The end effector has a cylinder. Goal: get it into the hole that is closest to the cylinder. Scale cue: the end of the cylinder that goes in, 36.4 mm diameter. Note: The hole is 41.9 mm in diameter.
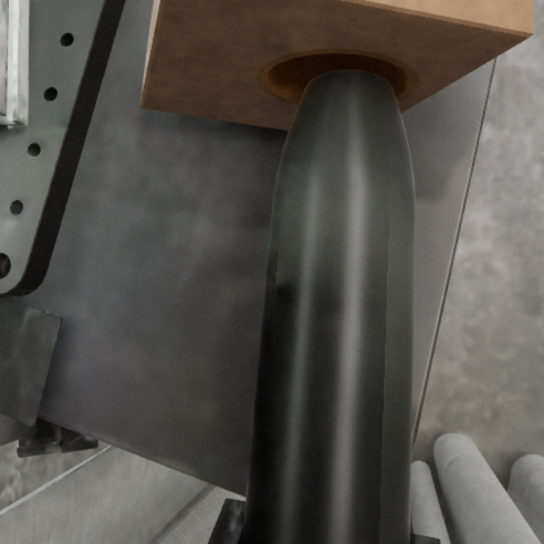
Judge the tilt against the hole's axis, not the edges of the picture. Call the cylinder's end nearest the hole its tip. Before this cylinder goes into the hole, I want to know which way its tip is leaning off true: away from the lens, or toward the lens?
Away from the lens

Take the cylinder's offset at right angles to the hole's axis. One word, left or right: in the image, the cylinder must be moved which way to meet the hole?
left
